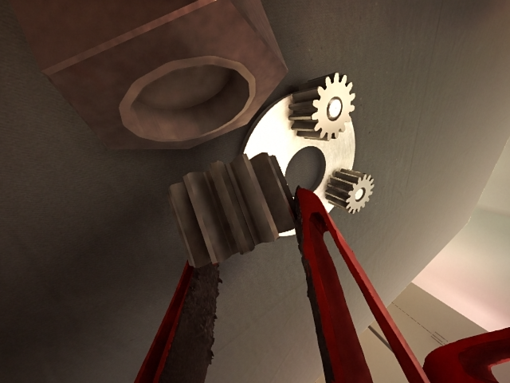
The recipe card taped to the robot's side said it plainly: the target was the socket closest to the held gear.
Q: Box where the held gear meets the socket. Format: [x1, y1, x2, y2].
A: [20, 0, 310, 290]
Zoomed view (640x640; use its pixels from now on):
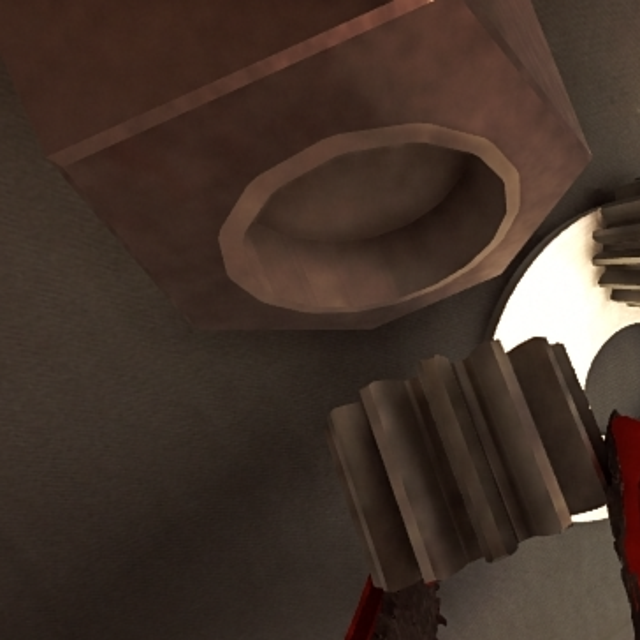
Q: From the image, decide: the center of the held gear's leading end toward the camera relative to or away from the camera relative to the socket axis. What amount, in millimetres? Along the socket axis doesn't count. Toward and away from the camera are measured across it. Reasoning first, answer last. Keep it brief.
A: Leading end at (452, 393), socket at (391, 247)
Gap along the axis ≈ 27.5 mm
Pushed straight in, it lands at (391, 247)
Its miss has a component of 0.2 px toward the camera
Scale that way ≈ 3.11 px/mm
Offset = 0.2 / 3.11 = 0.1 mm
So: toward, 0.1 mm
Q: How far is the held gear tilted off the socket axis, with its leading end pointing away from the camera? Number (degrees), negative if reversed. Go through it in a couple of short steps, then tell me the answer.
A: Leading end at (452, 393)
20 mm back along its center line: (492, 500)
If it were straight, that would be at (495, 496)
The difference has a component of 2.9 px toward the camera
At about 1.11 px/mm, that's 2.9 / 1.11 = 2.6 mm
Its tail end leans asin(2.6 / 20) = 7° that way, so its leading end points away from the camera
So: 7
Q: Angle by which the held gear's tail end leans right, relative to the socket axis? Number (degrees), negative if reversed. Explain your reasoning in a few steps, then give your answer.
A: Leading end at (452, 393)
20 mm back along its center line: (492, 500)
If it were straight, that would be at (495, 496)
The difference has a component of 4.3 px left
At about 5.76 px/mm, that's 4.3 / 5.76 = 0.7 mm
Its tail end leans asin(0.7 / 20) = 2° that way, so its leading end points right
So: -2
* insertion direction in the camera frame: [-0.38, -0.92, -0.03]
